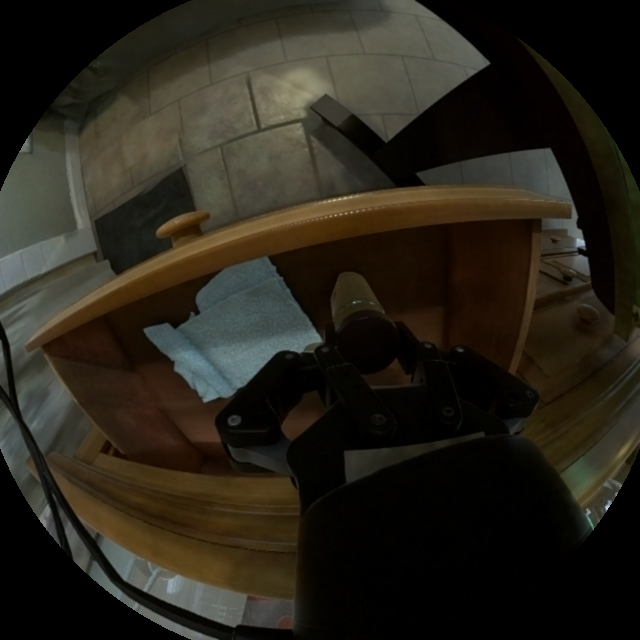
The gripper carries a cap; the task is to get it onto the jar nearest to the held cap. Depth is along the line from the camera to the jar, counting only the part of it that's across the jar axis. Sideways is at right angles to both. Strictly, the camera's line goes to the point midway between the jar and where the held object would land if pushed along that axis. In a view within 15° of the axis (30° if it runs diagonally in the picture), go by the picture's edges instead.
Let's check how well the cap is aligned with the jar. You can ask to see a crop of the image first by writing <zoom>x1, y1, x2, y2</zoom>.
<zoom>300, 260, 420, 380</zoom>
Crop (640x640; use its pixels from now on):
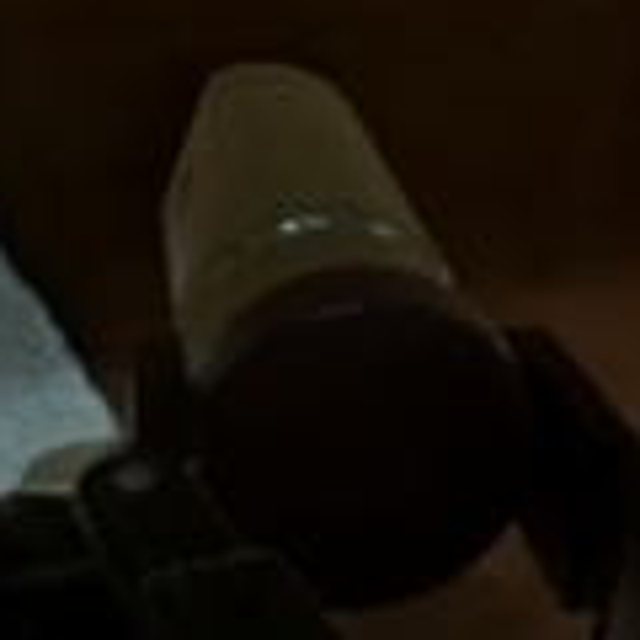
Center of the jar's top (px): x=339, y=389
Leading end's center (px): x=349, y=421
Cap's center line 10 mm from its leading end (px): x=363, y=461
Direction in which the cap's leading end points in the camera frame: [0.00, -0.42, 0.91]
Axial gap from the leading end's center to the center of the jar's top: 9.4 mm
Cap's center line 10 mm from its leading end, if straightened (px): x=363, y=464
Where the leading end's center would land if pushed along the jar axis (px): x=337, y=384
